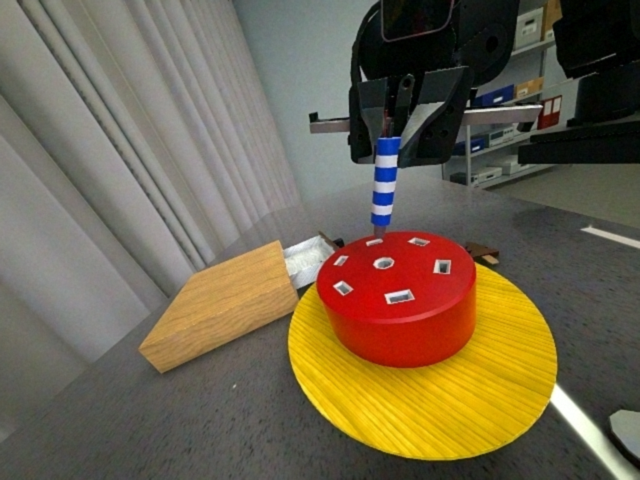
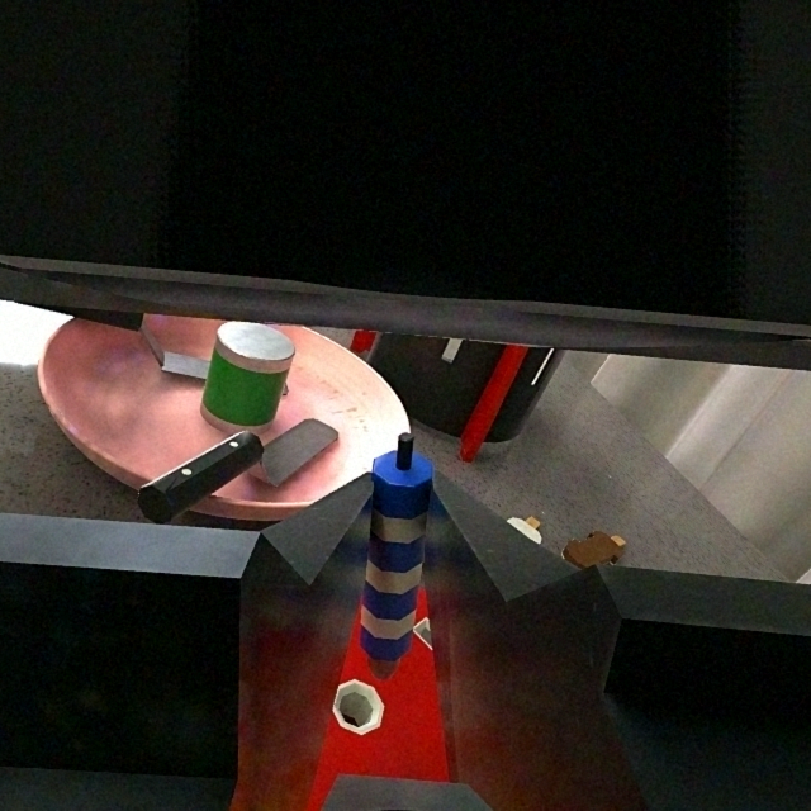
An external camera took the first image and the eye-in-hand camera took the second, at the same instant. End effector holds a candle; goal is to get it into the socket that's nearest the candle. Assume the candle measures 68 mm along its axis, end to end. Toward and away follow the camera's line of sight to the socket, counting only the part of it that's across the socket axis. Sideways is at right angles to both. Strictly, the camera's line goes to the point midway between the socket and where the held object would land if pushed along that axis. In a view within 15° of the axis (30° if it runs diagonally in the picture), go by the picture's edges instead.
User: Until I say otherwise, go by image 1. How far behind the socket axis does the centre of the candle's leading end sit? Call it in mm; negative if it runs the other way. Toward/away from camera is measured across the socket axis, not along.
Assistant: 2.6
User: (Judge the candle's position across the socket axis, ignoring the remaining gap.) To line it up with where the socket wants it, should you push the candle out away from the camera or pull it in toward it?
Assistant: Pull in
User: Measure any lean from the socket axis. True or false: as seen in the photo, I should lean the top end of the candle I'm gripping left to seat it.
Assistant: True
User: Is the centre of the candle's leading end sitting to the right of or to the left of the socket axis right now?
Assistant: Right
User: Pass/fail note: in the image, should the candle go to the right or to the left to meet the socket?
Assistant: To the left
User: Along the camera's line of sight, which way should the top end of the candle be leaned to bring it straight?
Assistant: Away from the camera
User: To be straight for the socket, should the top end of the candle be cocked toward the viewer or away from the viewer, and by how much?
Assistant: Away from the viewer, 5°
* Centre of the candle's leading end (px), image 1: x=378, y=237
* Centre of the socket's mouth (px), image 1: x=383, y=262
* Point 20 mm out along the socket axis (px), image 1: x=378, y=238
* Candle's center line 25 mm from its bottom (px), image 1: x=382, y=202
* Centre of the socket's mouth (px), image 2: x=357, y=706
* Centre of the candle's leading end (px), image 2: x=382, y=670
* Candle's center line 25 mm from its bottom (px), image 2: x=389, y=598
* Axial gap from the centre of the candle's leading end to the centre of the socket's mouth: 19.9 mm
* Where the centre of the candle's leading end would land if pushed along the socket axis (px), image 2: x=356, y=715
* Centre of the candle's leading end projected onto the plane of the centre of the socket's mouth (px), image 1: x=384, y=260
